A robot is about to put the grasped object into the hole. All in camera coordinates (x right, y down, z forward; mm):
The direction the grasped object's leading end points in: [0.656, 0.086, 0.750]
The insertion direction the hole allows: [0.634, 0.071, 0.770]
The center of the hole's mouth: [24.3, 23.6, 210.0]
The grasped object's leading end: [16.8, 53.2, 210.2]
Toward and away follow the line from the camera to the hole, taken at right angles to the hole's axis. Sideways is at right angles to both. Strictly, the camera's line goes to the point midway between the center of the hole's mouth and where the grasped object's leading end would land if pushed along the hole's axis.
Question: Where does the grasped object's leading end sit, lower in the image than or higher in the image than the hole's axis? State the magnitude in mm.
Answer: 27.8 mm lower
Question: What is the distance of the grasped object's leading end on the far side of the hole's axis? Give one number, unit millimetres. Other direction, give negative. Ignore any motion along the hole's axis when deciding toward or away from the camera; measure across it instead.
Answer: 12.2
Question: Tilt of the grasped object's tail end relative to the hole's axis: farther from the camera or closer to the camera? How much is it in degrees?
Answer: 2° farther
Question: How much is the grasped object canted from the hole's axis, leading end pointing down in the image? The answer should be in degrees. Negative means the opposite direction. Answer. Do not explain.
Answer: 1
